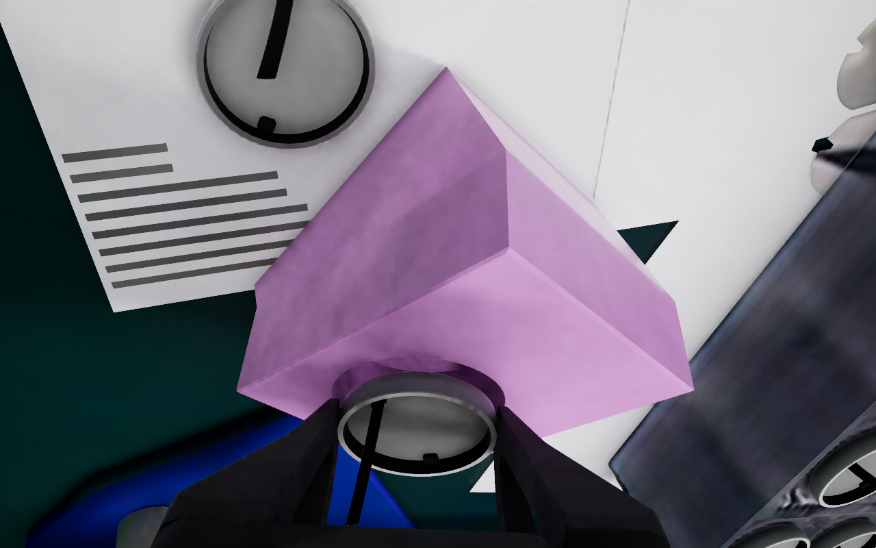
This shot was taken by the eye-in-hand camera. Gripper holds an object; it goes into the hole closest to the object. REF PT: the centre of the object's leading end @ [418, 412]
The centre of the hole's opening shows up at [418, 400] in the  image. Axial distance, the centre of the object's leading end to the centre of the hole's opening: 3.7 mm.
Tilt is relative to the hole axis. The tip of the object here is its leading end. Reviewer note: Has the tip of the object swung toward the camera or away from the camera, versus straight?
The tip has swung 7.5° away from the camera.
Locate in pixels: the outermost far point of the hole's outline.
[415, 436]
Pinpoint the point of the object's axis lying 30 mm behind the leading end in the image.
[413, 506]
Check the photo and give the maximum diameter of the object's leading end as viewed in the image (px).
150 px
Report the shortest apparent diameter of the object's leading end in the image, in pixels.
83 px
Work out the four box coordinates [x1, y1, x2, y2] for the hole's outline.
[331, 356, 505, 436]
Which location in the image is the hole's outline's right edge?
[504, 405]
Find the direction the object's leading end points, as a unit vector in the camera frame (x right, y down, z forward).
[0.02, -0.71, 0.70]
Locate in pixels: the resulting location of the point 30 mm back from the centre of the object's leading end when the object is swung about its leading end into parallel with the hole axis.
[412, 511]
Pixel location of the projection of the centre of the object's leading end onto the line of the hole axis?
[417, 411]
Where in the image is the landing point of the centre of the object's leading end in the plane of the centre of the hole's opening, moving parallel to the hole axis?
[418, 401]
